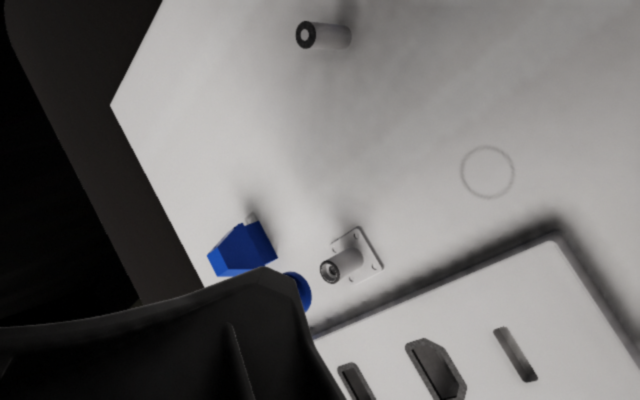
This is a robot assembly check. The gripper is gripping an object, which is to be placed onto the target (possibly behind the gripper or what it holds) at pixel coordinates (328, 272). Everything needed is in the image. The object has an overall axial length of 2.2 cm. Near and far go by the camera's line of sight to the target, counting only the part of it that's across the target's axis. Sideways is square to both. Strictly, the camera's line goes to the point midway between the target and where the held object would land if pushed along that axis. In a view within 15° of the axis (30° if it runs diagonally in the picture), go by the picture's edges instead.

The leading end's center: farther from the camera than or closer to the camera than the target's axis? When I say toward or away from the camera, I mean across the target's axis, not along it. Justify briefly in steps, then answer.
Leading end at [293, 293], target at [328, 272]
Gap along the axis ≈ 13.5 mm
Pushed straight on, it lands at [319, 278]
Its miss has a component of 11.0 px farther from the camera
Scale that way ≈ 2.06 px/mm
Offset = 11.0 / 2.06 = 5.3 mm
Answer: Farther
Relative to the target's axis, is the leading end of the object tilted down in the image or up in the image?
Down
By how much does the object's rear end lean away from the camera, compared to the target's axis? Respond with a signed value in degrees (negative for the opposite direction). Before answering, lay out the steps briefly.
If it were straight, the object would be seen about 50° from end-on
It's seen about 37° from end-on
Its rear end leans 50 - 37 = 13° closer to the camera, so its leading end points farther from the camera
Answer: -13
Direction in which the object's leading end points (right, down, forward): [0.50, -0.06, 0.86]
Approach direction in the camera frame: [0.62, -0.24, 0.75]
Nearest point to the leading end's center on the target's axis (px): [303, 288]
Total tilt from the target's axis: 14°
